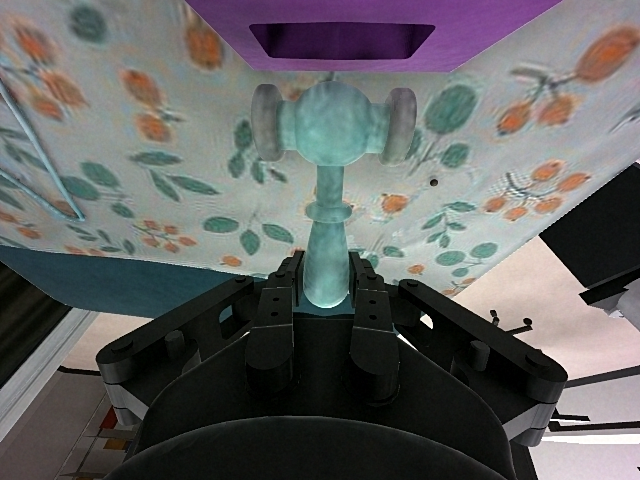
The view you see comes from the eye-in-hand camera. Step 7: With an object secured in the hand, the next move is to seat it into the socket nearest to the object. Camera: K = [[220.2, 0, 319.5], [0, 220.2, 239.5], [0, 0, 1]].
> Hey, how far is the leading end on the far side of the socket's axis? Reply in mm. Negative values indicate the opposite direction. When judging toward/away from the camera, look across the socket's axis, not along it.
-4
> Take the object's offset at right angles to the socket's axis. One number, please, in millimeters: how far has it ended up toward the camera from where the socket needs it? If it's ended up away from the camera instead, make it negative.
+4 mm
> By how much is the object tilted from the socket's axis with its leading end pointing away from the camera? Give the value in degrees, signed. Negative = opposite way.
-1
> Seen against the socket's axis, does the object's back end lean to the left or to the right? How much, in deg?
0°
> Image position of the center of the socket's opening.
(339, 44)
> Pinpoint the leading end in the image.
(334, 82)
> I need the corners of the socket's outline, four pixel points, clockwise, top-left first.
(244, 21), (441, 22), (407, 60), (270, 59)
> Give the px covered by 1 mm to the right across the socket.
2.2
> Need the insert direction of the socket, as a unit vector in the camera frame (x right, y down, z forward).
[0.02, -0.92, -0.39]
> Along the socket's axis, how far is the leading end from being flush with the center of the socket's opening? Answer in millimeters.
15 mm
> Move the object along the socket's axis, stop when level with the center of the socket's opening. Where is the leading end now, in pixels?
(335, 40)
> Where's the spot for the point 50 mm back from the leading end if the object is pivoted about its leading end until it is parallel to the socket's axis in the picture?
(329, 191)
